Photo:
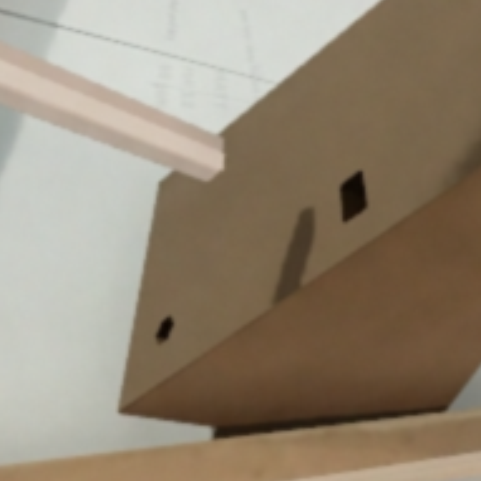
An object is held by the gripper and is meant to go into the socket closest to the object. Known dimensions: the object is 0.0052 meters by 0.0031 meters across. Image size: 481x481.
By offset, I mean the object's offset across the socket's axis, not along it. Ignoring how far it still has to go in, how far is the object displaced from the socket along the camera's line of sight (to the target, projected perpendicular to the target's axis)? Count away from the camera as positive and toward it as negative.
+8 mm
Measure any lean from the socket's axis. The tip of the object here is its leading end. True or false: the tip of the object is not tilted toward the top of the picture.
False
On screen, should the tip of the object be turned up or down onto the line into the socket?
down
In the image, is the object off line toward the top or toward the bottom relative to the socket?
Toward the bottom
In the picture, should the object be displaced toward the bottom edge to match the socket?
No
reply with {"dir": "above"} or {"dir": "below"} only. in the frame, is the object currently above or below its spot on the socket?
{"dir": "below"}
